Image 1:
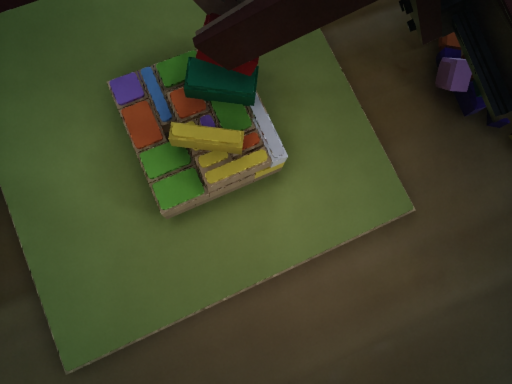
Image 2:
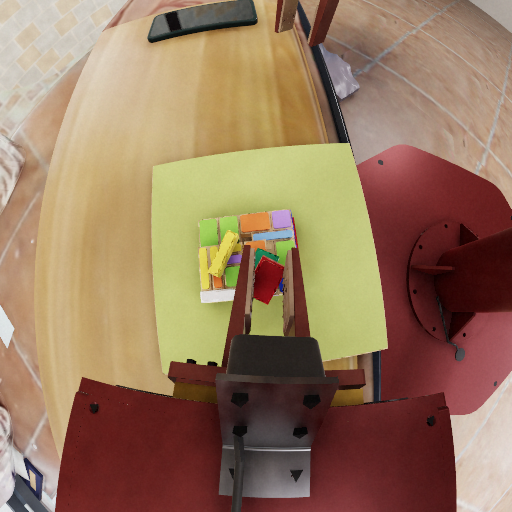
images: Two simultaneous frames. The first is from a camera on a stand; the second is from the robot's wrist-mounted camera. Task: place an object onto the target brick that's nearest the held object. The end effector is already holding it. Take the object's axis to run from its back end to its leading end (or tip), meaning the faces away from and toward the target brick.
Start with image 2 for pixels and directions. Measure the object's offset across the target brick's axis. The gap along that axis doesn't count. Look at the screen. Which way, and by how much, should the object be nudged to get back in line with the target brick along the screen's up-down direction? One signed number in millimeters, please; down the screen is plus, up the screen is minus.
-4 mm
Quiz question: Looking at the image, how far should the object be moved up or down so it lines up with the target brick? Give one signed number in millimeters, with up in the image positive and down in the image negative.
+4 mm
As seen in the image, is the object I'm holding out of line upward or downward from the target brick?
downward
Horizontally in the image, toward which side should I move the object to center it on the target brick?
The left.
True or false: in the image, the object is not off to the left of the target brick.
True
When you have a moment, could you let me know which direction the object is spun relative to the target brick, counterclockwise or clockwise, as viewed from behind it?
Clockwise
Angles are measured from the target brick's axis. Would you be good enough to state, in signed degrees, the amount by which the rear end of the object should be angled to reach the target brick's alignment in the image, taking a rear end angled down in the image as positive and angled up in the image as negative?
-15°
